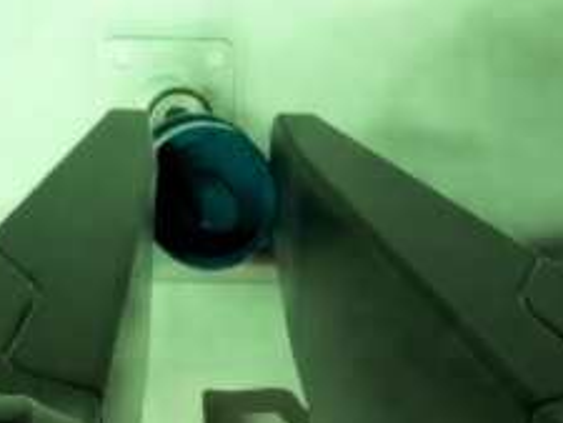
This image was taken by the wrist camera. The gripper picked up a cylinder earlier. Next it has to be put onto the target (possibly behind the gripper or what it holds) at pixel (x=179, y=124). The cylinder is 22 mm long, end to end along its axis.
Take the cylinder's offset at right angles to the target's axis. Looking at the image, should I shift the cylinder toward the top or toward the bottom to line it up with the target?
Shift it toward the top of the image.
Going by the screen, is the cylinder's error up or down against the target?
The error is down on the screen.
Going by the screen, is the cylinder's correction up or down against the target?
The correction is up on the screen.
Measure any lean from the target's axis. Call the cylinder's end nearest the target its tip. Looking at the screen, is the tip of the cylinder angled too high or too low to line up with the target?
Too low
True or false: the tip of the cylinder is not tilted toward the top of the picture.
True
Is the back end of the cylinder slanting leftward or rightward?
It slants leftward.
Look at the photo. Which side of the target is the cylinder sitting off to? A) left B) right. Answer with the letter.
B
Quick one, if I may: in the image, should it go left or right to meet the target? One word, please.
left
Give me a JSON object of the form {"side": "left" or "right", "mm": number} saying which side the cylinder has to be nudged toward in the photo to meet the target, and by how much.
{"side": "left", "mm": 1.2}
